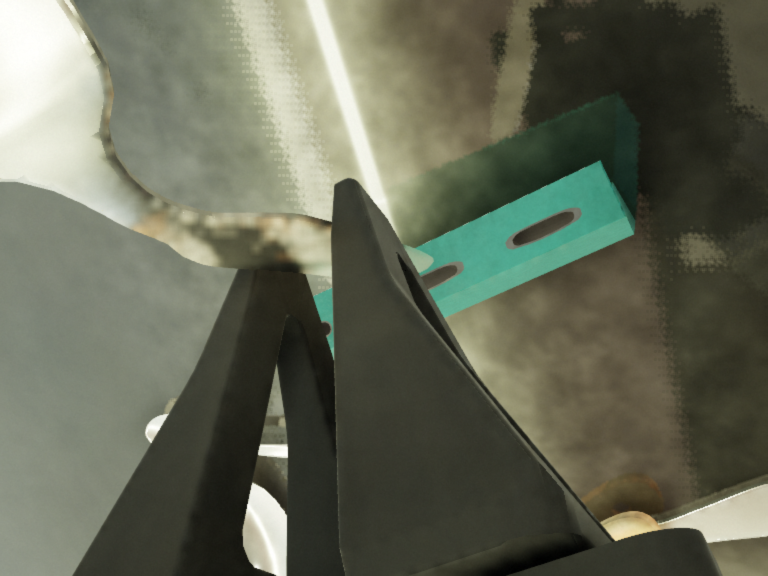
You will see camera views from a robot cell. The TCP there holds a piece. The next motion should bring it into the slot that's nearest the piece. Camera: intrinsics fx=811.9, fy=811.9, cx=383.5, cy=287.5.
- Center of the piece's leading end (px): (417, 271)
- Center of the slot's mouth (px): (428, 281)
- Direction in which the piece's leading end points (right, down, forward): [0.33, 0.05, 0.94]
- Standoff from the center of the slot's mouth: 10 mm
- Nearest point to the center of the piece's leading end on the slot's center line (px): (417, 278)
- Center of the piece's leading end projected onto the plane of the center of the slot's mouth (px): (429, 274)

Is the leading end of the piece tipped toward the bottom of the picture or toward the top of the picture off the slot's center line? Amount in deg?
0°

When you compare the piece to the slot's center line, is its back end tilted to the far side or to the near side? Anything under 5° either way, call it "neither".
neither
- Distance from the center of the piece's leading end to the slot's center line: 2 mm
